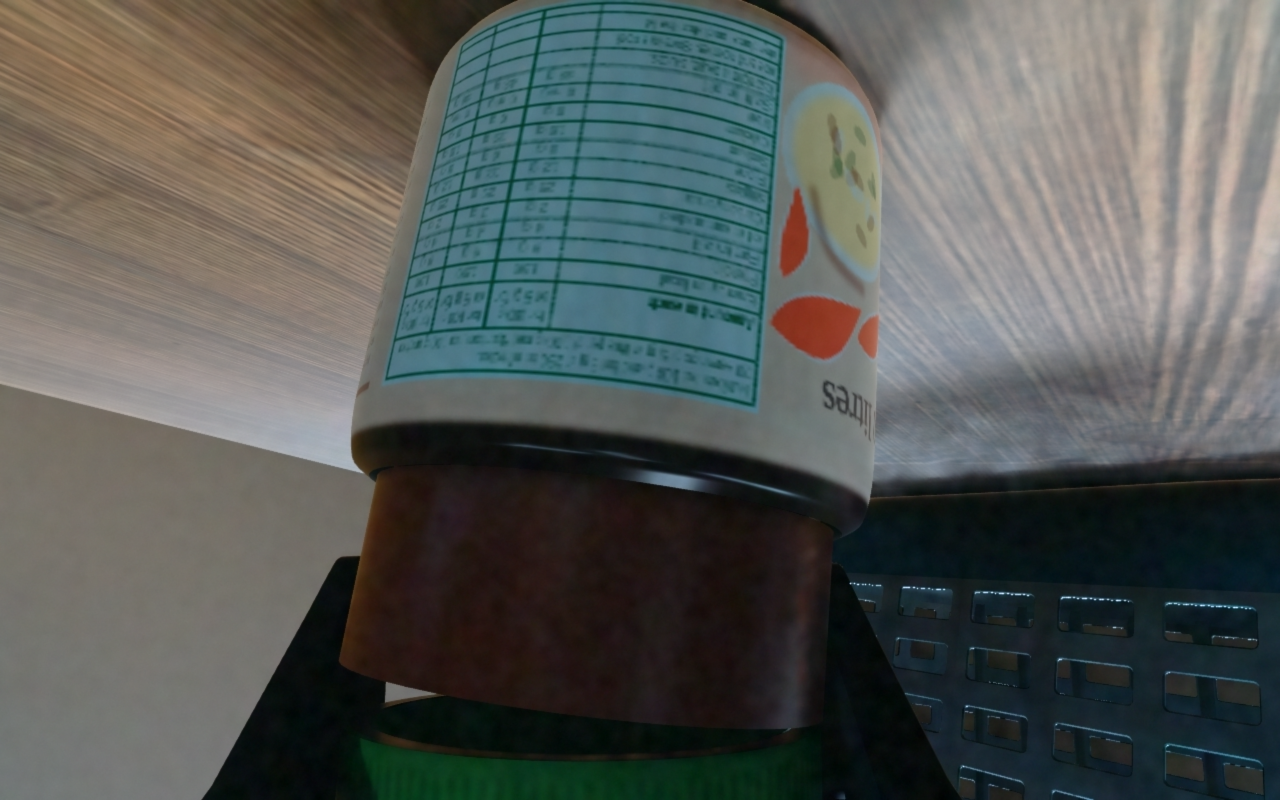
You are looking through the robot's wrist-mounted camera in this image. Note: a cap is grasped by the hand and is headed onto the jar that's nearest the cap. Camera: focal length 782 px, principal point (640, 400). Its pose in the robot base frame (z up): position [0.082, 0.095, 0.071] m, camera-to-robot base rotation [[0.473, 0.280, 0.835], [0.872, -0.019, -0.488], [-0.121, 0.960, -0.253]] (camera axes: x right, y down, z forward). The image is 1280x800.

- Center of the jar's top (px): (583, 682)
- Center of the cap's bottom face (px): (585, 712)
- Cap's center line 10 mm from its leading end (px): (583, 786)
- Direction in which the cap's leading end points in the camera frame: [0.01, -0.97, 0.24]
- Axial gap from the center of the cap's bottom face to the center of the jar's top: 6 mm
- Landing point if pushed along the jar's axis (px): (591, 670)
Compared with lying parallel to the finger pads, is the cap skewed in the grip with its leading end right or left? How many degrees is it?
0 degrees
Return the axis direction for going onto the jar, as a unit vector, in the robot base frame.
[0.00, 0.00, -1.00]
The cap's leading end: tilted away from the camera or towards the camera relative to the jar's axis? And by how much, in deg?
1 degree towards
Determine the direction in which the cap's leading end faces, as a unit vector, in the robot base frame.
[-0.07, -0.09, -0.99]
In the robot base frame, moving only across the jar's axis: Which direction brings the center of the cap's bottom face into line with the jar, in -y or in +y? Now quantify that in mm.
9 mm +y
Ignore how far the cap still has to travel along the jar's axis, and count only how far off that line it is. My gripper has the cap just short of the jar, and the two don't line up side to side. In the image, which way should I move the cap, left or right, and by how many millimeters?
Left, 1 mm
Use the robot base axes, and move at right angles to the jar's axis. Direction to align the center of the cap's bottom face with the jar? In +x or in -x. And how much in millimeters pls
17 mm -x
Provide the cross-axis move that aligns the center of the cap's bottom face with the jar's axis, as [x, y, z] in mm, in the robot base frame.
[-16.5, 9.2, 0.0]
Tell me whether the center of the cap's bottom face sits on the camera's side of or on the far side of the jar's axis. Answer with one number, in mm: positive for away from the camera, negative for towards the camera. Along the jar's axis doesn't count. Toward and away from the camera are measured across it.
19
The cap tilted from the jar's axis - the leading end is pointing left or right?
Left
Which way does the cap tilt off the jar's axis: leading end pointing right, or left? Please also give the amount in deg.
6 degrees left
